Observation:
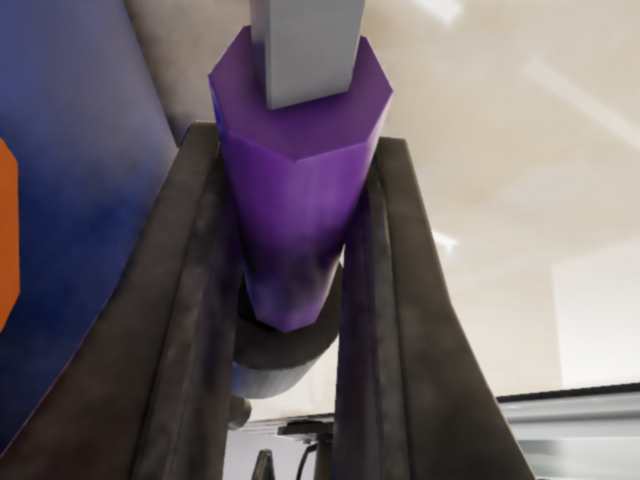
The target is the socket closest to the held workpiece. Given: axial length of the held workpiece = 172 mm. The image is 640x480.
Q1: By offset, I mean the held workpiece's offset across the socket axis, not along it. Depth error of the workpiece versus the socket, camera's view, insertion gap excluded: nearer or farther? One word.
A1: nearer
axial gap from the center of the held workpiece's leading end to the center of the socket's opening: 4.3 mm
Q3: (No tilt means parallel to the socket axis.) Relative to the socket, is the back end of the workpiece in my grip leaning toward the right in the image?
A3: No
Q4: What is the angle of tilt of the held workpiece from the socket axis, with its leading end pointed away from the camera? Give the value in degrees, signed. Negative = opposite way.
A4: 4
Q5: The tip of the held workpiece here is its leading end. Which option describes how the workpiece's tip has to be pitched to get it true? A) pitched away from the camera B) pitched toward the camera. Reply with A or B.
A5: B
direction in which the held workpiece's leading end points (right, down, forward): [-0.08, 0.38, 0.92]
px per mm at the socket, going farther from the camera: 4.8
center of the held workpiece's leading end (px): x=287, y=293
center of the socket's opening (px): x=272, y=289
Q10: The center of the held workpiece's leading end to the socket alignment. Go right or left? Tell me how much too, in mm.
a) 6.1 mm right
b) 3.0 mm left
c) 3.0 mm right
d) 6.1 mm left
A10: b
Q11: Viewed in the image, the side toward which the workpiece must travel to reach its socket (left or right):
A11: Left
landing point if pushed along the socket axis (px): x=284, y=300
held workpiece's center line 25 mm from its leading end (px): x=291, y=243
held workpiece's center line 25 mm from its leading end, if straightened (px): x=309, y=238
